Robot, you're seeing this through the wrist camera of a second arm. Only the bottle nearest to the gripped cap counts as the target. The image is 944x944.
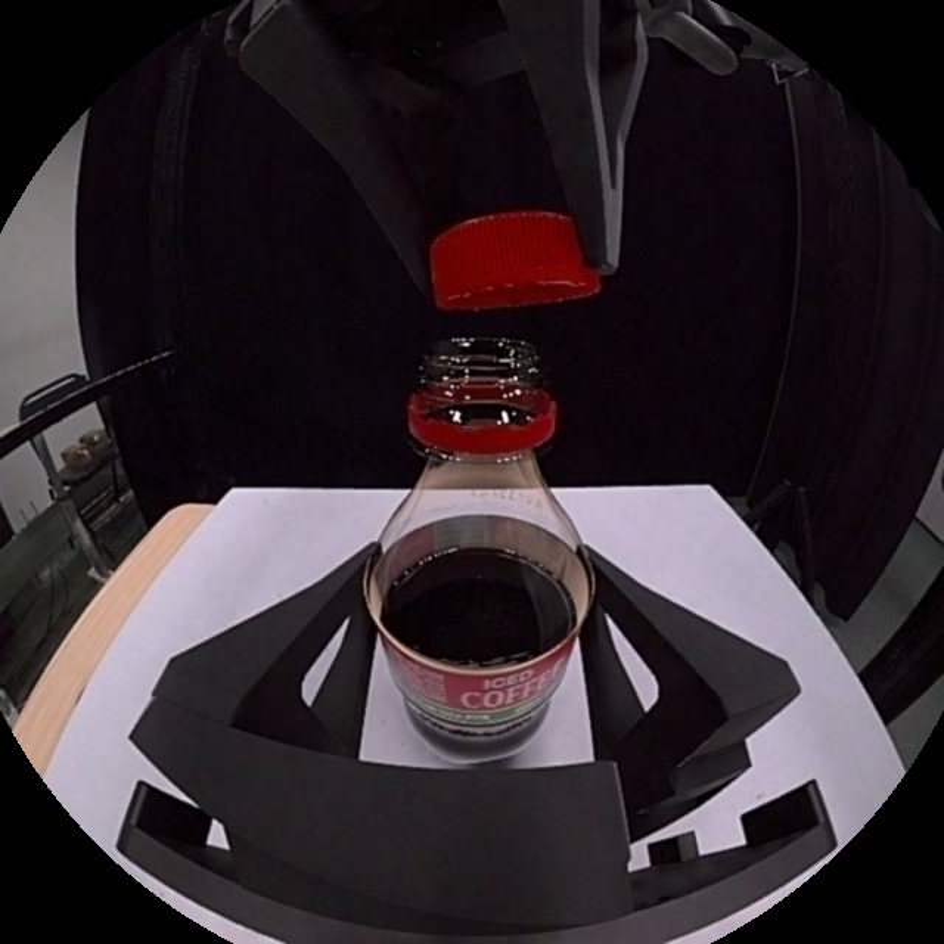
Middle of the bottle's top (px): (482, 346)
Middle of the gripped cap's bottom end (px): (518, 299)
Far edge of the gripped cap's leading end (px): (516, 307)
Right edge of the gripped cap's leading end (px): (597, 294)
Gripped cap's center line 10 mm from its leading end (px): (511, 248)
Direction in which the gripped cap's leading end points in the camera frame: [0.13, 0.94, 0.33]
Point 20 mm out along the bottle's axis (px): (483, 245)
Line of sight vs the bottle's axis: 80°
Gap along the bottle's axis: 9.7 mm
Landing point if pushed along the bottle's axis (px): (517, 349)
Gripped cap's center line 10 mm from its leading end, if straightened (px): (519, 246)
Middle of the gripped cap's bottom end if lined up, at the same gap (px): (483, 297)
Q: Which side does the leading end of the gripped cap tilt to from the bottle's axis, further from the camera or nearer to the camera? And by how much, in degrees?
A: 9° nearer
